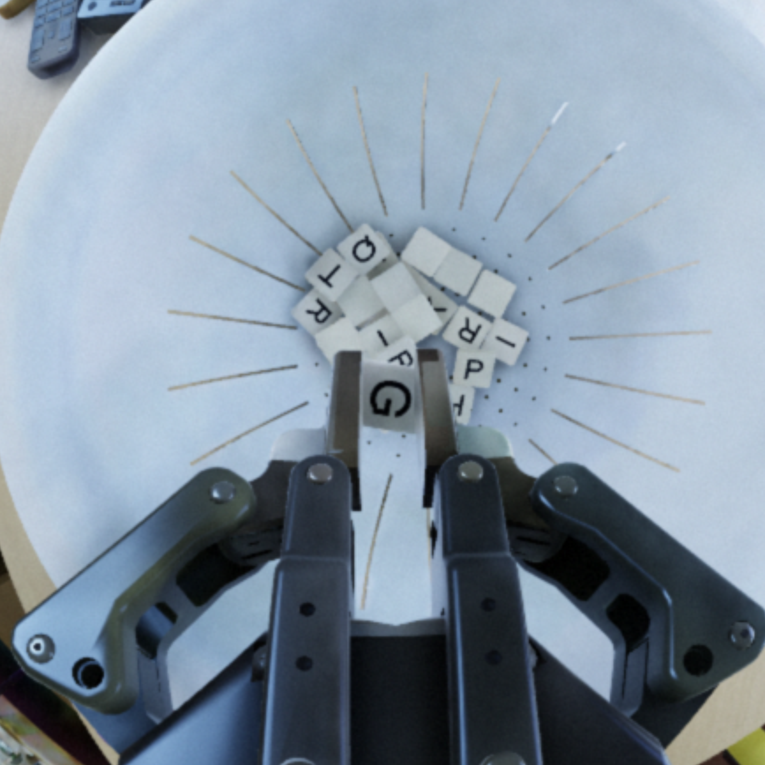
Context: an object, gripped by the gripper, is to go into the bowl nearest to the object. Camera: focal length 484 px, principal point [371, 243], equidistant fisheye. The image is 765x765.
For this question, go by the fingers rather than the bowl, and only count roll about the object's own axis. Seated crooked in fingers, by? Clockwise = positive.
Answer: +11°

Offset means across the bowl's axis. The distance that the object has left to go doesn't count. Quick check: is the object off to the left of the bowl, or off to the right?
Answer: It's off to the left.

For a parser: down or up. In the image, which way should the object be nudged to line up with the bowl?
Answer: up
